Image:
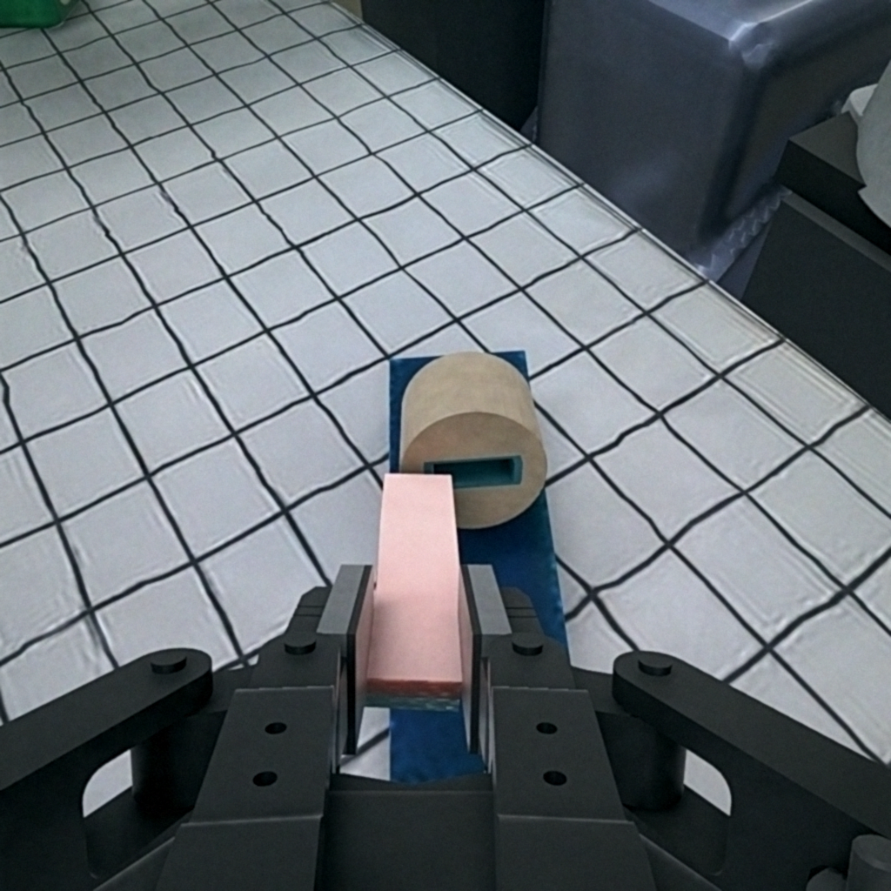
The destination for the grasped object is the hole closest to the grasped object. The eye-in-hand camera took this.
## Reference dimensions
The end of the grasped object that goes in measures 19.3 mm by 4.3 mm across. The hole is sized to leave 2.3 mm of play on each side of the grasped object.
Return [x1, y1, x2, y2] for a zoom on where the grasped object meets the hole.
[230, 420, 590, 780]
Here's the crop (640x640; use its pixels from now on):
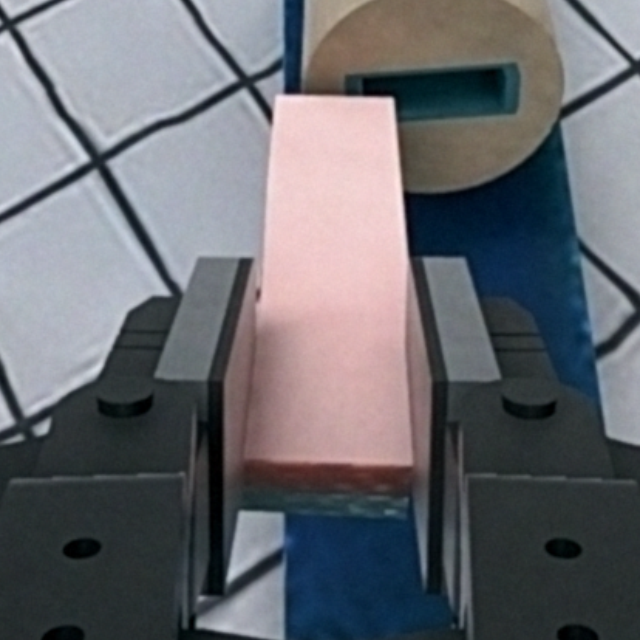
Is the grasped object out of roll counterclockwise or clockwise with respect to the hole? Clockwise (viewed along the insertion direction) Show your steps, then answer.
Across its leading end, its midline runs from (276, 104) to (393, 106)
Matched to the hole, that would run from (276, 109) to (393, 101)
So it's rolled about 6° clockwise
Answer: Clockwise
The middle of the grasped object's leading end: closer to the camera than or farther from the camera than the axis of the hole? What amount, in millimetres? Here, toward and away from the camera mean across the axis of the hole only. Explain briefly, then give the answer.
Leading end at (335, 105), hole at (433, 94)
Gap along the axis ≈ 3.3 mm
Pushed straight in, it lands at (335, 92)
Its miss has a component of 6.4 px closer to the camera
Scale that way ≈ 4.91 px/mm
Offset = 6.4 / 4.91 = 1.3 mm
Answer: 1.3 mm closer
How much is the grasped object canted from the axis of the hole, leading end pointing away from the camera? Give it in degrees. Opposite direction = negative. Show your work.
If it were straight, the grasped object would be seen about 38° from end-on
It's seen about 35° from end-on
Its back end leans 38 - 35 = 3° closer to the camera, so its leading end points farther from the camera
Answer: 3
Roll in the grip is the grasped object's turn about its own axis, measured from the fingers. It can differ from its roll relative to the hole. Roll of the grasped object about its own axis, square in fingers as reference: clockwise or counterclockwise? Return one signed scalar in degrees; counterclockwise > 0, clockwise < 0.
0
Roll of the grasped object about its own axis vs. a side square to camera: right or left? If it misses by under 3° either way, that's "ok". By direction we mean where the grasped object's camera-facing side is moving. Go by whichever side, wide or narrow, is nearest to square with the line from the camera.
ok
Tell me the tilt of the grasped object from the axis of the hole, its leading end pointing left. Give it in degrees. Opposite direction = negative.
0
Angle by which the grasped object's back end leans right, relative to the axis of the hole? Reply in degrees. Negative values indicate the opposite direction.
0
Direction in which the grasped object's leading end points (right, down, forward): [-0.02, -0.53, 0.85]
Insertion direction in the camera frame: [-0.03, -0.57, 0.82]
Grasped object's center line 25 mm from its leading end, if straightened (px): (334, 210)
